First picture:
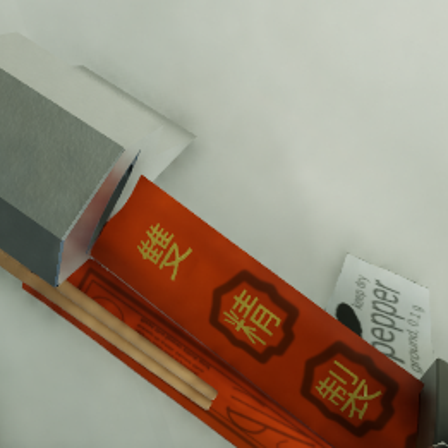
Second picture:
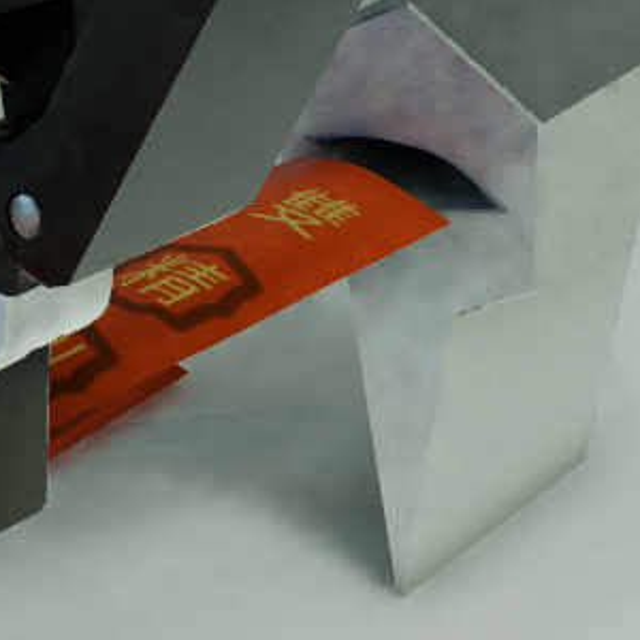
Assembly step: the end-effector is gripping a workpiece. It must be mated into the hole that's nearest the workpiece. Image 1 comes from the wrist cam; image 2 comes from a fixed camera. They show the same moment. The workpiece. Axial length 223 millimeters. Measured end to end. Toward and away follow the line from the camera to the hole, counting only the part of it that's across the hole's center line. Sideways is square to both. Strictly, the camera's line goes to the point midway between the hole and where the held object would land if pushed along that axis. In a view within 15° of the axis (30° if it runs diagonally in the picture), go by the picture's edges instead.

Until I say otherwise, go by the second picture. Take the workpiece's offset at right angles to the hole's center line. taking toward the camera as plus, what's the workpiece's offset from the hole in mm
-5.5 mm
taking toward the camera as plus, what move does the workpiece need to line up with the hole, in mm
+5.5 mm
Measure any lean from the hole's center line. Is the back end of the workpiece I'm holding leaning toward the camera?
No.
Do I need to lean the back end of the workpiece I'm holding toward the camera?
Yes.
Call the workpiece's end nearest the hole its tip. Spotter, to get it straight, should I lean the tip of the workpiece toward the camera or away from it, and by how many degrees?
Away from the camera, 2°
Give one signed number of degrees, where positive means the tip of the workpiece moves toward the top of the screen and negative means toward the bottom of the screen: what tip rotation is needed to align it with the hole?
3
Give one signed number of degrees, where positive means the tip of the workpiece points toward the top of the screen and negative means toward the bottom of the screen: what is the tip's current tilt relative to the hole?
-3
